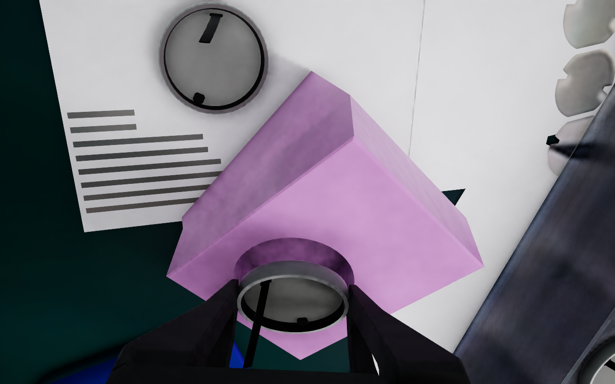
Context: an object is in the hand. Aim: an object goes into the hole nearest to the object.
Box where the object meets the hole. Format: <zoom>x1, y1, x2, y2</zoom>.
<zoom>170, 144, 410, 384</zoom>
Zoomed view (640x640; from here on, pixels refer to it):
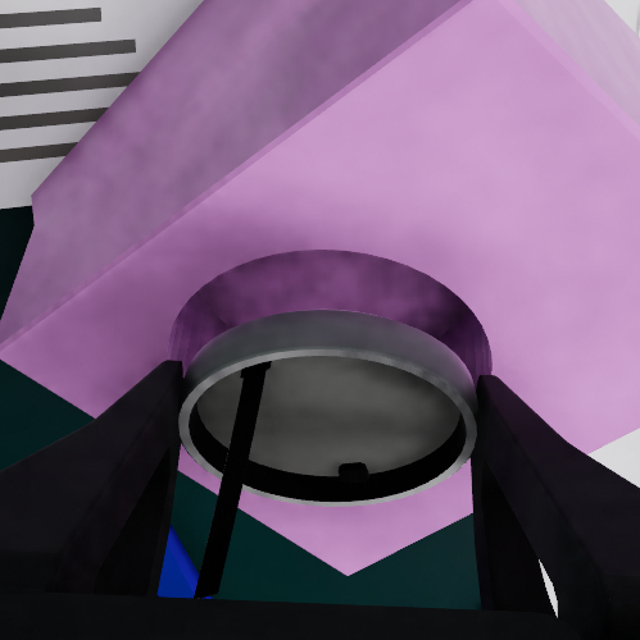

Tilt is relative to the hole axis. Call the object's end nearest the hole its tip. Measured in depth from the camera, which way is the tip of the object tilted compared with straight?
Toward the camera

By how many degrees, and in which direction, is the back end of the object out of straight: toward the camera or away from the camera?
7°, away from the camera

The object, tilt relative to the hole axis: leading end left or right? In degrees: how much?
1 degree left

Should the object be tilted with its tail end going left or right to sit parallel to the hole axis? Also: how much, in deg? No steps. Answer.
1 degree left

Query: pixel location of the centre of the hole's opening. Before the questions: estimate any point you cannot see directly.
x=329, y=367

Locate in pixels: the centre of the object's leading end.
x=329, y=386

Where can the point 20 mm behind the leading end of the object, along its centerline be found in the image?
x=324, y=498

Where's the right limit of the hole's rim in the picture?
x=491, y=377

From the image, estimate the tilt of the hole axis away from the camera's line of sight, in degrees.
49

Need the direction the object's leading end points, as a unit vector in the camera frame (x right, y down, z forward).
[0.02, -0.71, 0.70]

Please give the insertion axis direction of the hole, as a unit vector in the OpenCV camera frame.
[0.03, -0.61, 0.79]

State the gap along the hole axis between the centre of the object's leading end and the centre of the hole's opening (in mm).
3.7

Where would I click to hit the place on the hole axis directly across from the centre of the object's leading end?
x=328, y=384

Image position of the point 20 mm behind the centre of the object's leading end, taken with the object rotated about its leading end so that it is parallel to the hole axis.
x=323, y=489

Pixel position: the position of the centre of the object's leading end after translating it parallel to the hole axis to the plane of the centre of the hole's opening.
x=331, y=368
